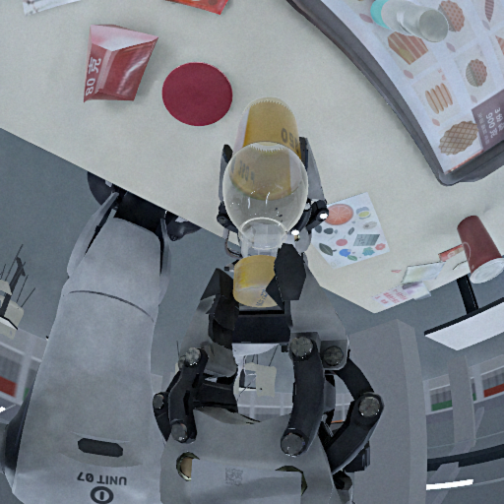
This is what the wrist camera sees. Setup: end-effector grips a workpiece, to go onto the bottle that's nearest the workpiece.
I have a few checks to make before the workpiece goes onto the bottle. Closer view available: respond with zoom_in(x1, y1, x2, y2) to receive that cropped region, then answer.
zoom_in(220, 220, 320, 320)
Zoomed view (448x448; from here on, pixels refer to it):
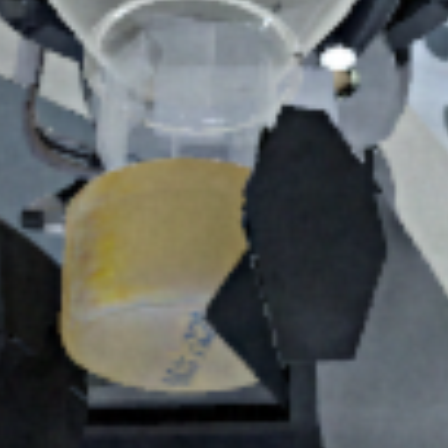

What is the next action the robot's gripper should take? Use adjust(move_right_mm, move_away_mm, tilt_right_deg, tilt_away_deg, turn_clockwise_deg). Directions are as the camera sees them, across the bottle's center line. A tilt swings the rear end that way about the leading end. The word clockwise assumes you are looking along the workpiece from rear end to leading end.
adjust(-0.1, 4.3, -1, -1, 0)
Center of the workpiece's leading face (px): (186, 220)
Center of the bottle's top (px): (188, 164)
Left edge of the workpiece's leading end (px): (66, 218)
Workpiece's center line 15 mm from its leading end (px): (185, 334)
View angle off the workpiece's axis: 60.4 degrees
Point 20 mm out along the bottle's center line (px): (181, 303)
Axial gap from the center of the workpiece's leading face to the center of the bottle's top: 11.1 mm
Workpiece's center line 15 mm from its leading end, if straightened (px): (181, 333)
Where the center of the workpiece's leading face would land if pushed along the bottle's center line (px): (190, 145)
